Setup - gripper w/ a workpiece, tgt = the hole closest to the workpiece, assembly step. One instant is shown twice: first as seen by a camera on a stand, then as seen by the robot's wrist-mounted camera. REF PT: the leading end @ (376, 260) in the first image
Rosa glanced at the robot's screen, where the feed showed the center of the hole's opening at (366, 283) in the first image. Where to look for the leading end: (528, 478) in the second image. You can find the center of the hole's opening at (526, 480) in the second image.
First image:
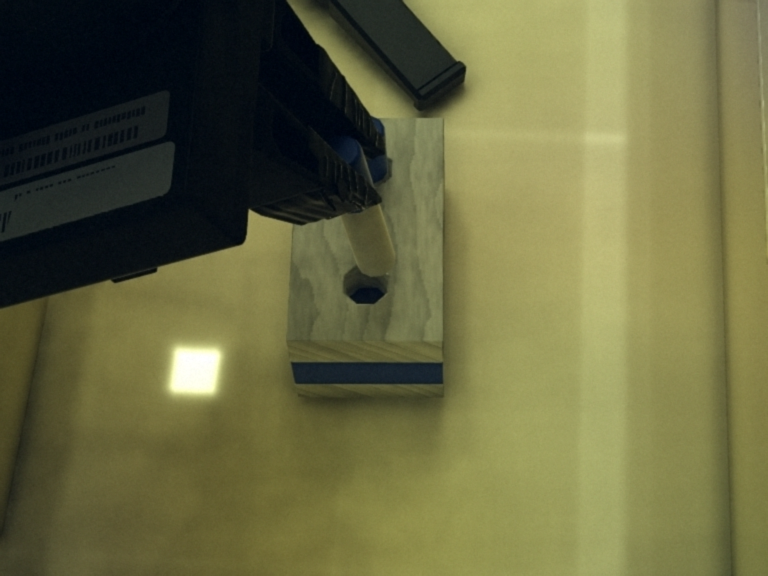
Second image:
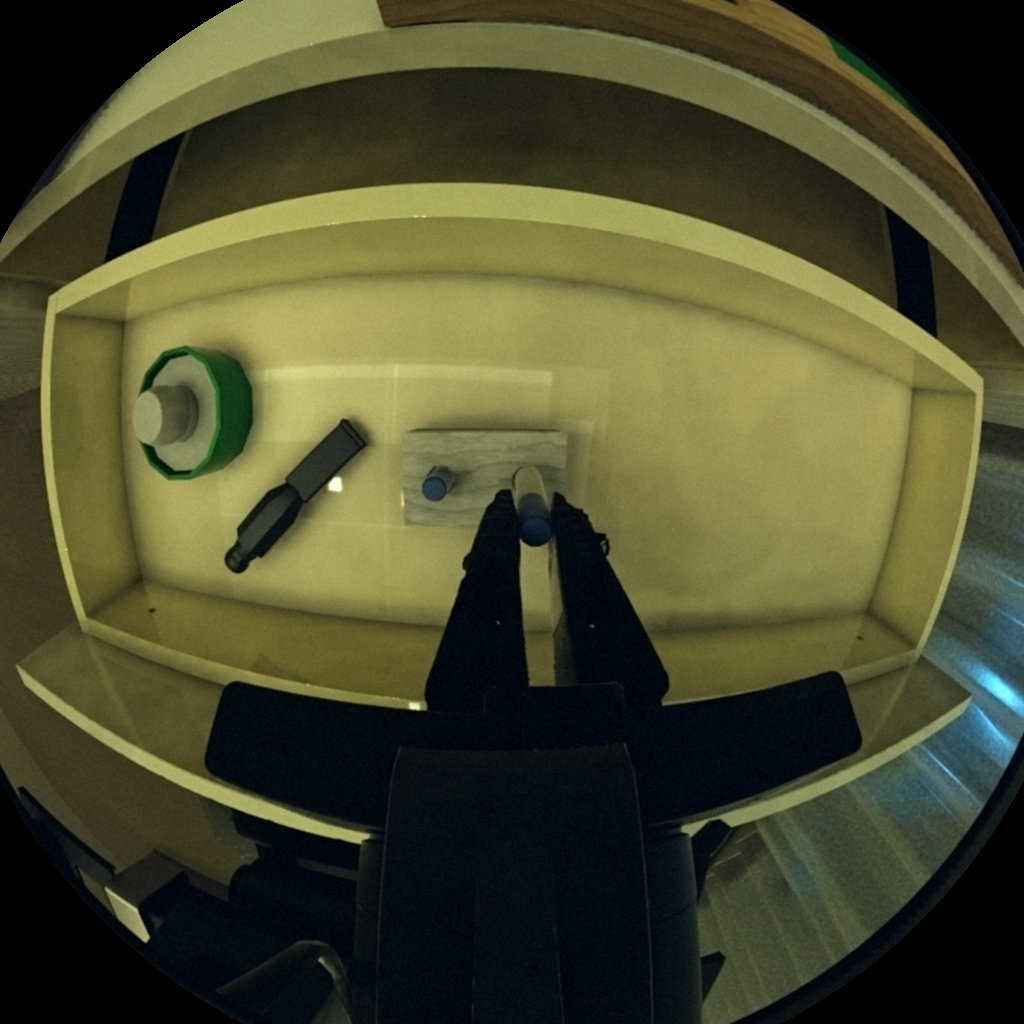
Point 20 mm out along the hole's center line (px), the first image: (361, 240)
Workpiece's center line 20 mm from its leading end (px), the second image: (531, 498)
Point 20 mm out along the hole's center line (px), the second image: (530, 492)
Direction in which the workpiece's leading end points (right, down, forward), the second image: [-0.01, -0.38, 0.92]
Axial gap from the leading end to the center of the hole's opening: 10.6 mm
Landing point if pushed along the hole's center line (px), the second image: (525, 473)
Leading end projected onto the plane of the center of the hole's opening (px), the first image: (378, 283)

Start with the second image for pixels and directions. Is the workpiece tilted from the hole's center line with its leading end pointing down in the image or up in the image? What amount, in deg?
7° up

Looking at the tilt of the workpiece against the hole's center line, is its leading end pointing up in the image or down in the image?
Up

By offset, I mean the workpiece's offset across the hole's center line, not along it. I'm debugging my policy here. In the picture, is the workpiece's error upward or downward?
Upward

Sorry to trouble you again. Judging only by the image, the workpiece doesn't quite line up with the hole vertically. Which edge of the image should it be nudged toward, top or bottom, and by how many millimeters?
Bottom, 2.9 mm

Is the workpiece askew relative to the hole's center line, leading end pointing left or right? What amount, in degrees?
1° right

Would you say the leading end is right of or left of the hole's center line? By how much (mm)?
0.1 mm left

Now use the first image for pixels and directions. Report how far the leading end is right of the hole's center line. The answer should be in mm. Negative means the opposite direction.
2.9

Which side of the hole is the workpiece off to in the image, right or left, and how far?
Right, 2.9 mm

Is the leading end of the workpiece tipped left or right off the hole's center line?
Right

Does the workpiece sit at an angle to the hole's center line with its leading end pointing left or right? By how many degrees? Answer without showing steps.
7° right
